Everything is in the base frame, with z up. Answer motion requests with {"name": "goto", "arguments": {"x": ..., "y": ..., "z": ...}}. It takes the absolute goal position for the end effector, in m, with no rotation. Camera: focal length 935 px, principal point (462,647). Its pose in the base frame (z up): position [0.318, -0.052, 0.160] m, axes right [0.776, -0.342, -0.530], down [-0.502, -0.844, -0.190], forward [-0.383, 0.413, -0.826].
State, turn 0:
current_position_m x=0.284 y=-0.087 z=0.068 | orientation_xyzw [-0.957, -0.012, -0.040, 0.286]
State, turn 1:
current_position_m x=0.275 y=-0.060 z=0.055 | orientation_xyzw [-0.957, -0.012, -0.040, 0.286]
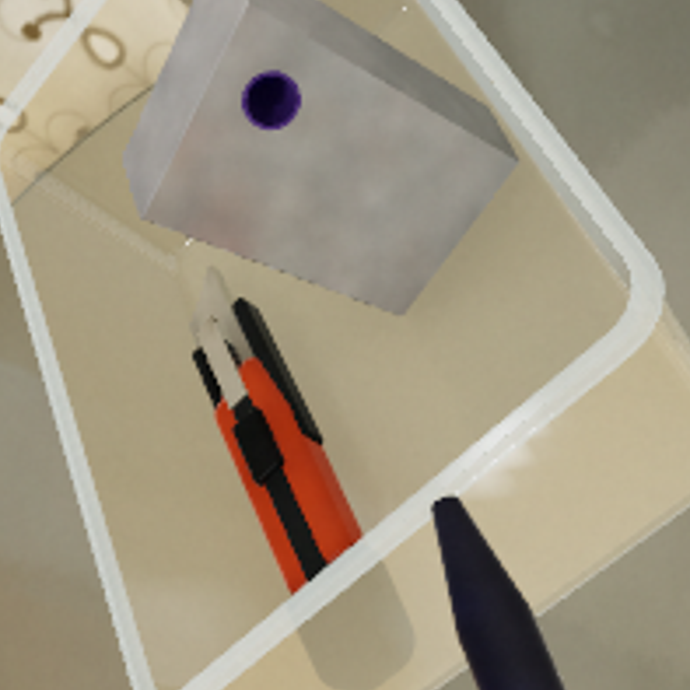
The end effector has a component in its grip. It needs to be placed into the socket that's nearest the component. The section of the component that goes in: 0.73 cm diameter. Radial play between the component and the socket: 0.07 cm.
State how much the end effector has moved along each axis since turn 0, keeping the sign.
x=-0.009 y=0.027 z=-0.013

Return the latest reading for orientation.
[-0.957, -0.012, -0.040, 0.286]

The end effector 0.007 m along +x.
{"name": "goto", "arguments": {"x": 0.282, "y": -0.060, "z": 0.055}}
